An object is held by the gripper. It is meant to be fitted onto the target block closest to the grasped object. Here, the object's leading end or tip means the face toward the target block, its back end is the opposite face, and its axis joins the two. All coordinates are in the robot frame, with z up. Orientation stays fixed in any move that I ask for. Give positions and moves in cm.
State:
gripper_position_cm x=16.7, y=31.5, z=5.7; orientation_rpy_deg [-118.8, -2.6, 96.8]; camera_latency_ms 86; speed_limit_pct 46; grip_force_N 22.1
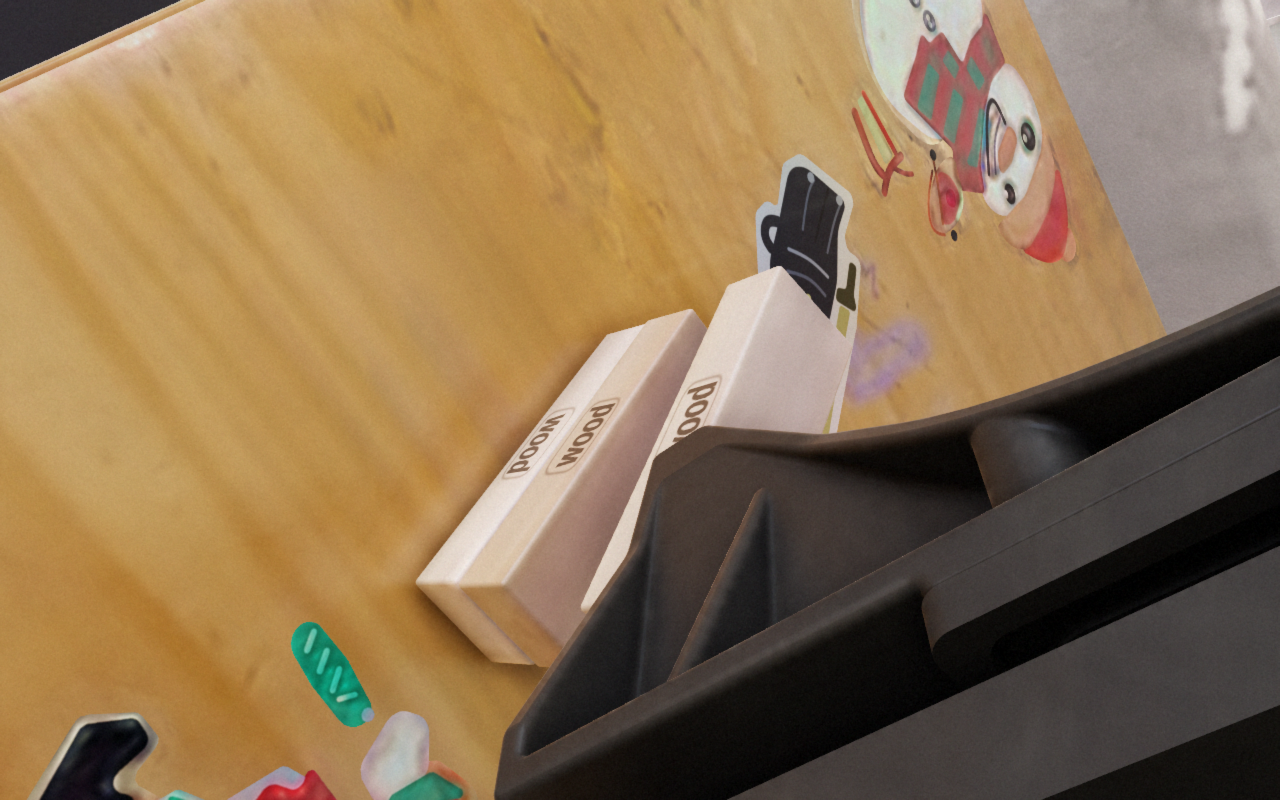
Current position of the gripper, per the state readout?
x=16.7, y=31.5, z=5.7

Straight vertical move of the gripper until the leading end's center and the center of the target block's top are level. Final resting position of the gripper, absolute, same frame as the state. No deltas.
x=16.7, y=31.5, z=4.1
